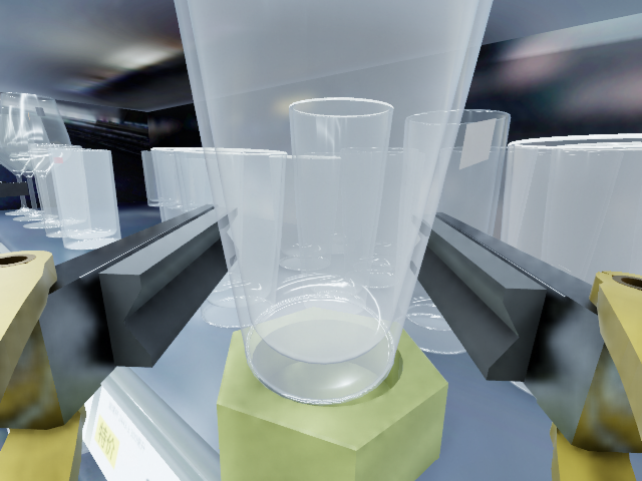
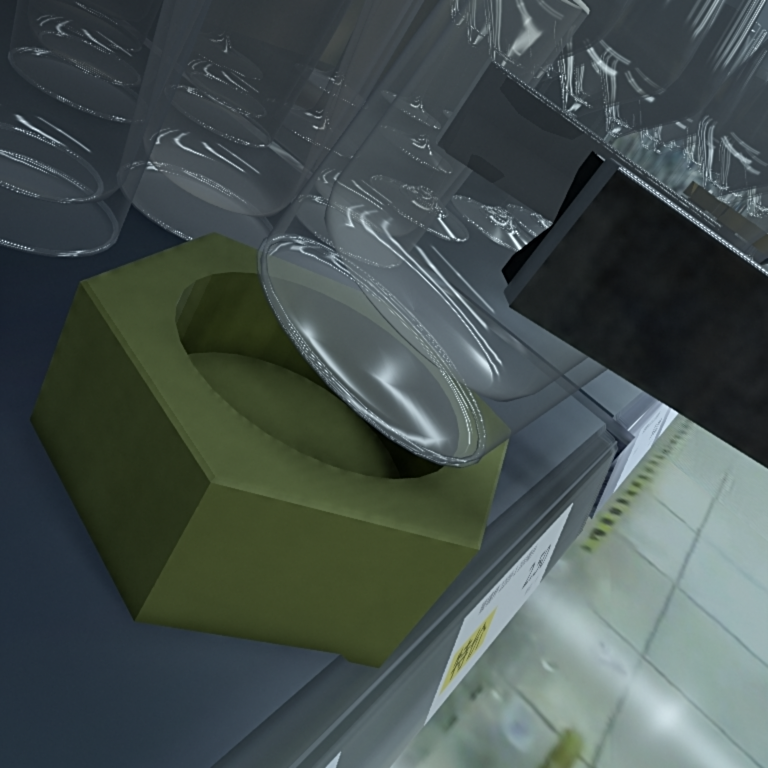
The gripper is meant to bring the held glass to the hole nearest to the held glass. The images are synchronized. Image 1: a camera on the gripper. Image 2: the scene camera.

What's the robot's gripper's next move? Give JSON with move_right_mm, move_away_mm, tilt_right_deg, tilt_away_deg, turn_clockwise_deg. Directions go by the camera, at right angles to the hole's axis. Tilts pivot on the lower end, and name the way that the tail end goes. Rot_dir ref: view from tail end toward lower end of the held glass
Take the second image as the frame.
{"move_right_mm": -6.7, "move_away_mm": 1.6, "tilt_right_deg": -13, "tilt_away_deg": -4, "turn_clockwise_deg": 0}
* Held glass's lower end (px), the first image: (320, 341)
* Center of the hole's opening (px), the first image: (327, 353)
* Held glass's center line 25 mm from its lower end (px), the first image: (321, 293)
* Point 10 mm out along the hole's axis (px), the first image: (327, 333)
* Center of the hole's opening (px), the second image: (326, 364)
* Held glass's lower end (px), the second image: (373, 350)
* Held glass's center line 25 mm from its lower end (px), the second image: (460, 265)
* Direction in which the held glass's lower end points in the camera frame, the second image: [-0.68, 0.64, 0.36]
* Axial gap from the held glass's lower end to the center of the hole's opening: 9.3 mm
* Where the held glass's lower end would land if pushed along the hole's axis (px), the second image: (352, 383)
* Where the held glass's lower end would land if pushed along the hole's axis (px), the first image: (319, 361)
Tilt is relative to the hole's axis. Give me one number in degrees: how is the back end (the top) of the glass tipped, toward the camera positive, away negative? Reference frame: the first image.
+14°
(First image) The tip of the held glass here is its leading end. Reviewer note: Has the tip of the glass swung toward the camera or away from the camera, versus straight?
The tip has swung 14° away from the camera.
